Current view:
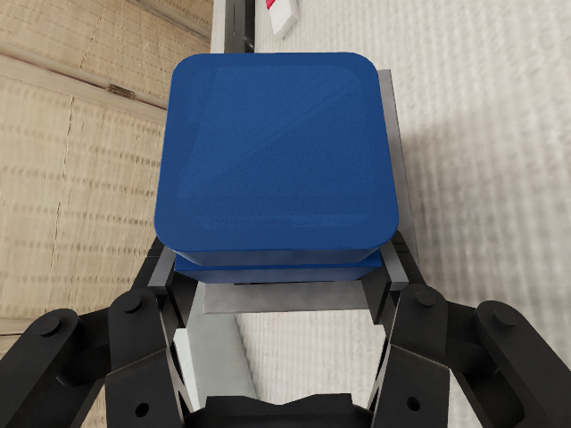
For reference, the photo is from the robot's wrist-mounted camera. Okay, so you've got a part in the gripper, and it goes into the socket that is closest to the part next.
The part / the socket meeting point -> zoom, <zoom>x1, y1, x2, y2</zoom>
<zoom>160, 70, 480, 390</zoom>
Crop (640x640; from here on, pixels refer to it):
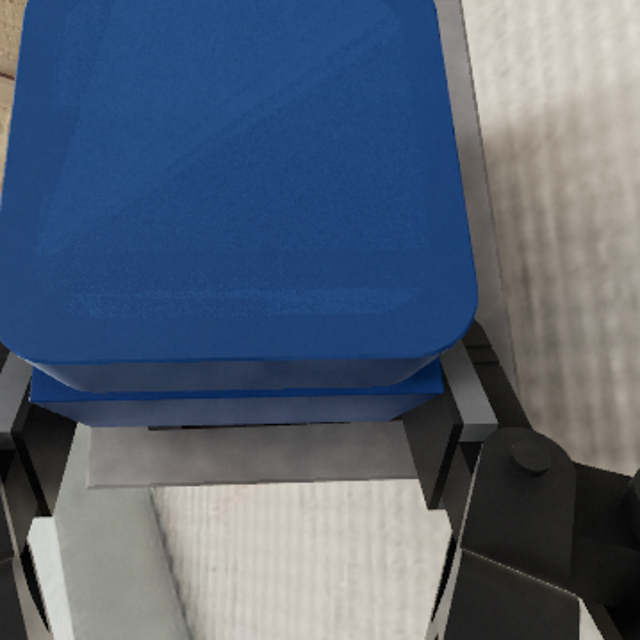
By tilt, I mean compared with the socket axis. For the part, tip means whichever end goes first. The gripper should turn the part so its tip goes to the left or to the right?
So the tip goes to the right.
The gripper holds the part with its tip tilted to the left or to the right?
The tip is tilted to the left.
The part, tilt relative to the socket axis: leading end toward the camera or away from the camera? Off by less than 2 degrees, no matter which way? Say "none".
none
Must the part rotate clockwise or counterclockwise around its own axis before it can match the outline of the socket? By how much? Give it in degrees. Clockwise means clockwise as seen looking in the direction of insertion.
counterclockwise, 1 degree
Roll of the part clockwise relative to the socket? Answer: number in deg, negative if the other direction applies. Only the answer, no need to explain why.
1
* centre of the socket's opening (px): (283, 284)
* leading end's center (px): (238, 282)
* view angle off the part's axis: 19 degrees
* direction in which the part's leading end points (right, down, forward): [0.00, 0.32, 0.95]
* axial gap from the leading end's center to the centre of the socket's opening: 5.6 mm
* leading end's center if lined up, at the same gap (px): (281, 278)
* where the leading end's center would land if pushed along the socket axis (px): (241, 288)
